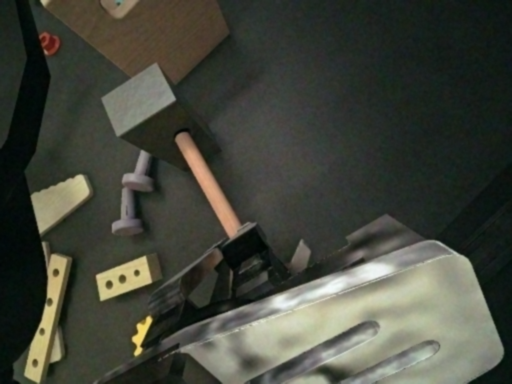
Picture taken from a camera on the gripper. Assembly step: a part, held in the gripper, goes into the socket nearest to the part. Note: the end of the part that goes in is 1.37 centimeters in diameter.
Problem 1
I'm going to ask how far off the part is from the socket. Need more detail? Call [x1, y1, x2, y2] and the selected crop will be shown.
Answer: [150, 110, 250, 210]
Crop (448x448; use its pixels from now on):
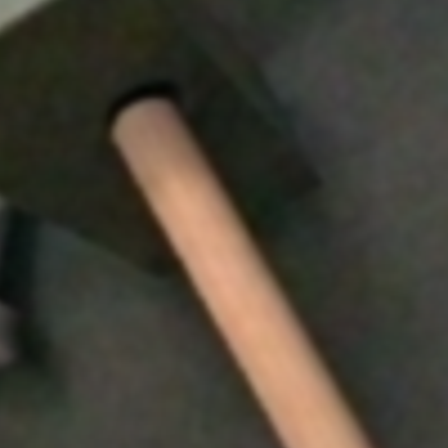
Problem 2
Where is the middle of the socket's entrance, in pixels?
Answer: (149, 112)
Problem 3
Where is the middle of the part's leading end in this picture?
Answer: (143, 117)
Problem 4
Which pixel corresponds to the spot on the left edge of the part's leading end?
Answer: (111, 132)
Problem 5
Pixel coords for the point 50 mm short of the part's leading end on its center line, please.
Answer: (263, 329)
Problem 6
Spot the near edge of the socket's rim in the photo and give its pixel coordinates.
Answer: (136, 87)
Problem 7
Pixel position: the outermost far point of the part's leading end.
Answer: (151, 134)
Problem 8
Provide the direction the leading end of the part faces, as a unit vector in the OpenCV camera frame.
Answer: [-0.51, -0.84, 0.18]
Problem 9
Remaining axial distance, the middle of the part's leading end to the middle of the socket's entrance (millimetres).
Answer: 2.0 mm
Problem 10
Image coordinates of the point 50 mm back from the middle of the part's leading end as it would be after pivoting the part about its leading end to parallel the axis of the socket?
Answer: (251, 331)
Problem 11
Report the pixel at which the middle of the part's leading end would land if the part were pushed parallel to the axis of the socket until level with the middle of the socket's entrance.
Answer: (139, 109)
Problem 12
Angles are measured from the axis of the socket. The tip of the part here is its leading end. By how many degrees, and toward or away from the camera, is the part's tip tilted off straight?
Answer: 2.4 degrees, toward the camera.
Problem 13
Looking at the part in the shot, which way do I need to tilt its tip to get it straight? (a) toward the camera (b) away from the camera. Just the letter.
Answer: b
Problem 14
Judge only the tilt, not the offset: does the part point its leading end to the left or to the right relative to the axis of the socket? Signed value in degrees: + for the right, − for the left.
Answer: -2.5
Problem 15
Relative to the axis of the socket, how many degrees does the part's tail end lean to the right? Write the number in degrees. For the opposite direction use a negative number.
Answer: 2.5
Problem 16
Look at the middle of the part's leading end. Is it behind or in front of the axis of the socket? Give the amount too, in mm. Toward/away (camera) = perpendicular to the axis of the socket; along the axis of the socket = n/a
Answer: in front, 2.0 mm
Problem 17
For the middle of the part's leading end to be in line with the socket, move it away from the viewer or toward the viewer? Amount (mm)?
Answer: away, 2.0 mm
